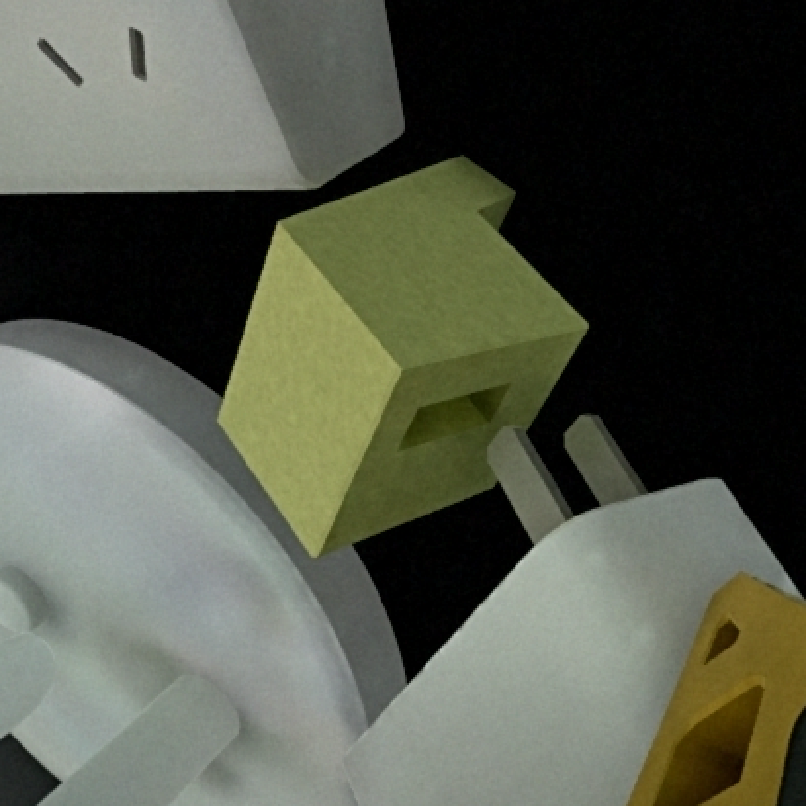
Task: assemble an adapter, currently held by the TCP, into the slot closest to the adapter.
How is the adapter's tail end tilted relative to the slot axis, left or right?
Left
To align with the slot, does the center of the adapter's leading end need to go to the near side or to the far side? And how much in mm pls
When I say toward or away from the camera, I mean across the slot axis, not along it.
Near side, 3.9 mm
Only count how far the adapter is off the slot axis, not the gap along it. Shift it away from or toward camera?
Toward
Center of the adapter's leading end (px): [540, 429]
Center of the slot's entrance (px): [456, 416]
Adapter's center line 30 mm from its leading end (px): [672, 650]
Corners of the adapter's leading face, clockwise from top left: [507, 420], [593, 407], [568, 437], [483, 452]
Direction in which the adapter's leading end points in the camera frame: [-0.49, -0.76, 0.42]
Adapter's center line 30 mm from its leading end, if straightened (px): [711, 621]
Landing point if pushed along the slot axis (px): [505, 391]
